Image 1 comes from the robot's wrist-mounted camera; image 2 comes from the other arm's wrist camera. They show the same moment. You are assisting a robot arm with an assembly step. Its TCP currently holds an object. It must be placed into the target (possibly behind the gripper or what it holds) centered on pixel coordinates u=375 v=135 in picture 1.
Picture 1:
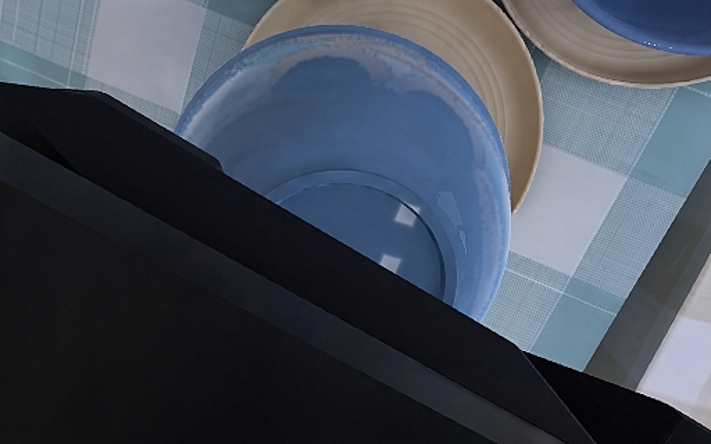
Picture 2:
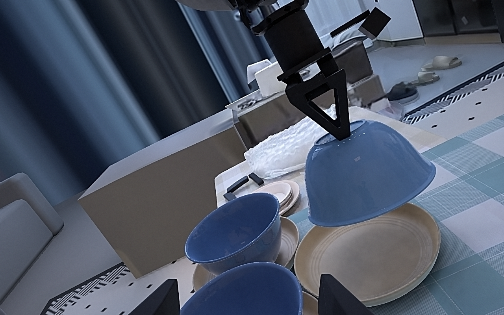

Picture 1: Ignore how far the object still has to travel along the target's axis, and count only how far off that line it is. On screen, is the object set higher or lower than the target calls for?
lower
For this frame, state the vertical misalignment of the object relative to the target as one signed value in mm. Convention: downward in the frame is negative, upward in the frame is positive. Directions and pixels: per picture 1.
-34.7 mm
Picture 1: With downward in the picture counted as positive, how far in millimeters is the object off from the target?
+34.7 mm
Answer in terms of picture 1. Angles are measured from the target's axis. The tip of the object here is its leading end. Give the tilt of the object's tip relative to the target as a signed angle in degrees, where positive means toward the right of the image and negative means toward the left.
-11°
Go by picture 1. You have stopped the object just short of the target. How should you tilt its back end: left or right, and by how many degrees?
Left, 11°
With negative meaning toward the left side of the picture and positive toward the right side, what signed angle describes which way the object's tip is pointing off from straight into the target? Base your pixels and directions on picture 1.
-11°
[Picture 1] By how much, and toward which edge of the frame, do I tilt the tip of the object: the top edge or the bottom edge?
3° toward the bottom edge
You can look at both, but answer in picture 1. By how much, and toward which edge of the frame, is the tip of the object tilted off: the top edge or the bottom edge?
3° toward the top edge
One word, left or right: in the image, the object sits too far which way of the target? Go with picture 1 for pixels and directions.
left
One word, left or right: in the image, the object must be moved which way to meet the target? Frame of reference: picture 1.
right
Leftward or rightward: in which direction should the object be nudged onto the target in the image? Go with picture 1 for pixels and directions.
Rightward
